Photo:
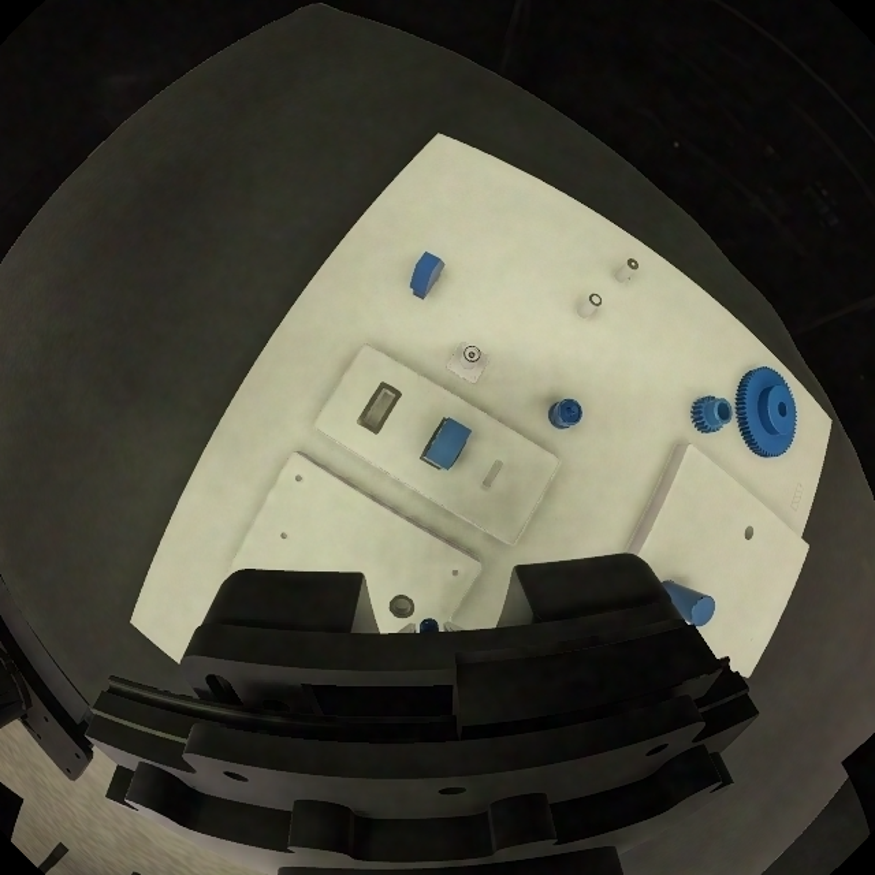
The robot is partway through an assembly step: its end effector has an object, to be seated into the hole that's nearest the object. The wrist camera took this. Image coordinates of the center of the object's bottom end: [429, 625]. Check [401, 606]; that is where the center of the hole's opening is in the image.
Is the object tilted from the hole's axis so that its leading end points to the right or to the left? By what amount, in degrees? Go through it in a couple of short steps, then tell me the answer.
Leading end at [429, 625]
10 mm back along its center line: [429, 636]
If it were straight, that would be at [429, 634]
The difference has a component of 0.1 px to the right
At about 2.39 px/mm, that's 0.1 / 2.39 = 0.0 mm
Its rear end leans asin(0.0 / 10) = 0° that way
So: 0°
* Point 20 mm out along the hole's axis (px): [400, 620]
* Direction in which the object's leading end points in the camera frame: [-0.05, 0.00, 1.00]
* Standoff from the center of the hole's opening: 23.9 mm
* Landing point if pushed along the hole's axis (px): [427, 608]
